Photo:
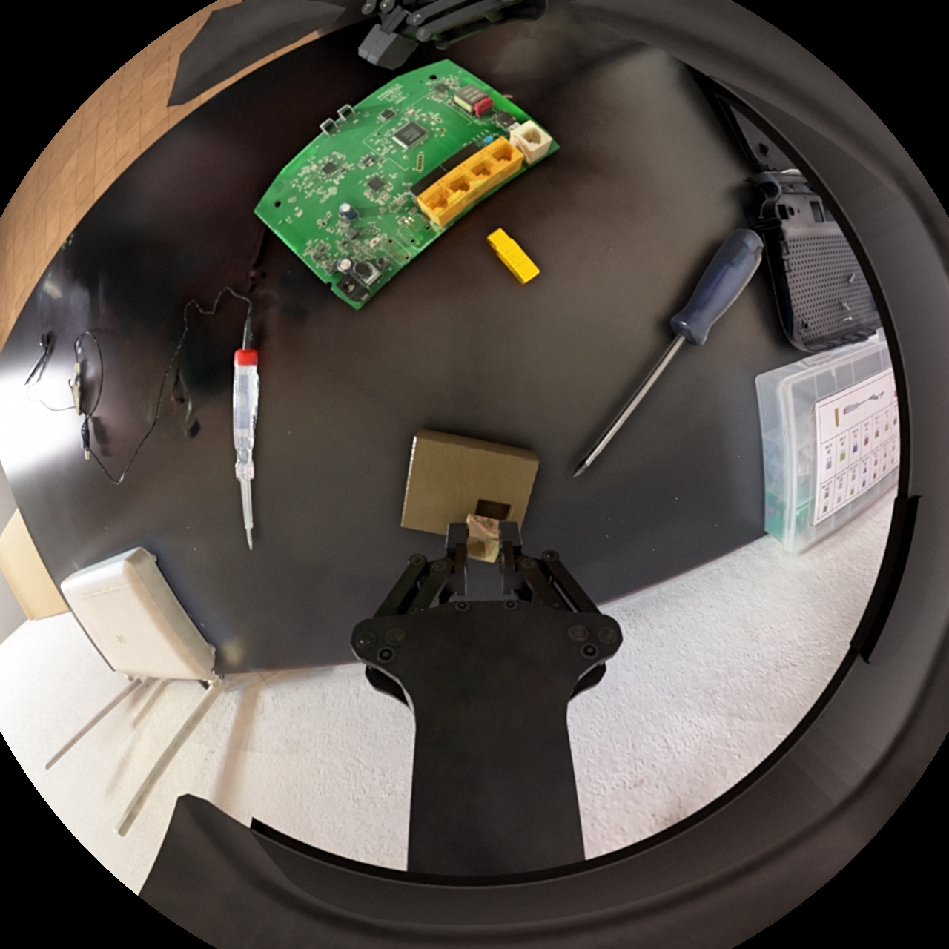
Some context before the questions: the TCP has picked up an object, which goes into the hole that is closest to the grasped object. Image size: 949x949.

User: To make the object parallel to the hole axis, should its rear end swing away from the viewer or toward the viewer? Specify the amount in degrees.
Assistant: toward, 13.0°
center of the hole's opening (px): x=493, y=515
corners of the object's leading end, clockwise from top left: x=469, y=513, x=501, y=521, x=492, y=540, x=461, y=533
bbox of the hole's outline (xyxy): [473, 498, 512, 530]

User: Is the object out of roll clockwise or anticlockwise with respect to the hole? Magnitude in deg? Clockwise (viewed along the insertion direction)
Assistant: clockwise, 5.4°

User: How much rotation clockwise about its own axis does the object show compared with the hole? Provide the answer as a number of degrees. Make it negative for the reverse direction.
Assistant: 5.4
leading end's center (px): x=481, y=527
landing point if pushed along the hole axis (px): x=480, y=516

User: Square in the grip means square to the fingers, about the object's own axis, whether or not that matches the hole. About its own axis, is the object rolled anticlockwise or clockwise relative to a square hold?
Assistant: clockwise

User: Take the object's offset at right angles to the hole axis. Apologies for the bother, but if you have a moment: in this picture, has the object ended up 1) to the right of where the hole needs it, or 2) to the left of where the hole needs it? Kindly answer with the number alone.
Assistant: 2

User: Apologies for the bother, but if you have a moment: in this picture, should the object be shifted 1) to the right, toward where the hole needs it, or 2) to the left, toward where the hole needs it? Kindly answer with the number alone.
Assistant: 1
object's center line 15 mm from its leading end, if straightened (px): x=481, y=542
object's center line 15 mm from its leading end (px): x=482, y=548

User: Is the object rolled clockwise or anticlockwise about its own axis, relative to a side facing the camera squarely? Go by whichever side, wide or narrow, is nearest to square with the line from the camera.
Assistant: clockwise
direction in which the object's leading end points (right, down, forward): [-0.02, -0.52, 0.85]
